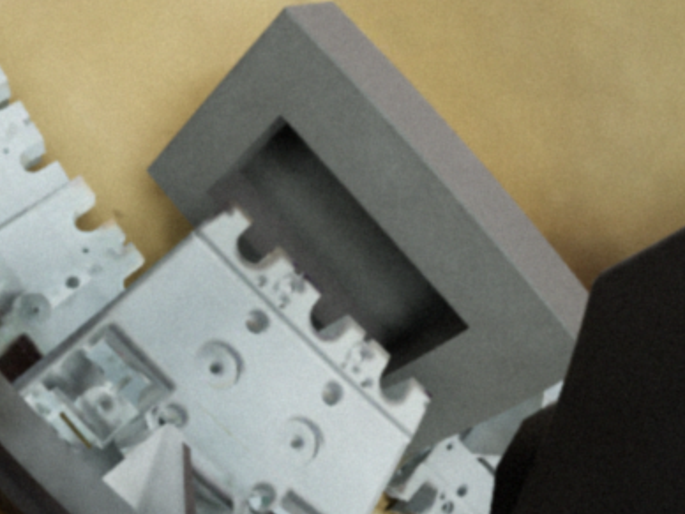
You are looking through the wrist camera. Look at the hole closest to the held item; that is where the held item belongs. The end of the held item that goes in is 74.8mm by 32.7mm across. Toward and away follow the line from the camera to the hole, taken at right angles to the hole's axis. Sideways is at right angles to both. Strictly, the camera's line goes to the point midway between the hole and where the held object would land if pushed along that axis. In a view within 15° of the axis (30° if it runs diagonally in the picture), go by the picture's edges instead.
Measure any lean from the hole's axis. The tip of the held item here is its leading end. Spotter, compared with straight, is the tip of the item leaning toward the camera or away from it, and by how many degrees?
Toward the camera, 12°
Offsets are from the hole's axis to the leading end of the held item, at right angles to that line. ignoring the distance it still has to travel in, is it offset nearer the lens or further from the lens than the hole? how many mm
further from the lens, 13.6 mm
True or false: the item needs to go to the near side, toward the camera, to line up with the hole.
True
